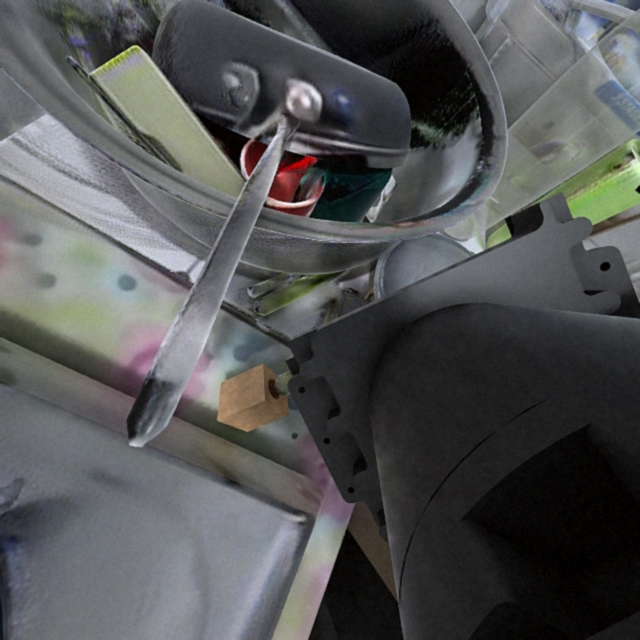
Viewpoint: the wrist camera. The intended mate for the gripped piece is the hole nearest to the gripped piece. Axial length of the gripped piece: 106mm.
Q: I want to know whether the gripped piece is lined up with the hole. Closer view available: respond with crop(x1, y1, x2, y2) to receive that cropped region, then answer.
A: crop(240, 350, 340, 450)
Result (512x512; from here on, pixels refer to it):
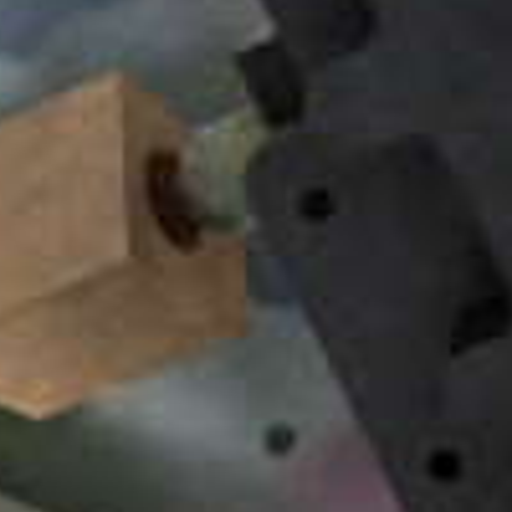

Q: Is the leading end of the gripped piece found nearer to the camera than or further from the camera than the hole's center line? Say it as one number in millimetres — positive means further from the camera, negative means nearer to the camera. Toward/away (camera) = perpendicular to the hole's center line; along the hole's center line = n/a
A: +1.6

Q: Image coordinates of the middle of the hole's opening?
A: (173, 198)

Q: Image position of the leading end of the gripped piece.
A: (186, 194)

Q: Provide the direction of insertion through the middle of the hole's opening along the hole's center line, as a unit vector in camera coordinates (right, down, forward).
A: [-0.89, 0.42, 0.15]

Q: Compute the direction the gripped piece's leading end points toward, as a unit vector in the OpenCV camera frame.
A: [-0.90, 0.42, 0.14]

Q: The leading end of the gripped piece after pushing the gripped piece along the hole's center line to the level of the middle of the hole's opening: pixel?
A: (178, 197)

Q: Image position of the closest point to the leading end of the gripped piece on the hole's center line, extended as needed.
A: (181, 195)

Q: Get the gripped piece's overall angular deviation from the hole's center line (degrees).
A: 1°
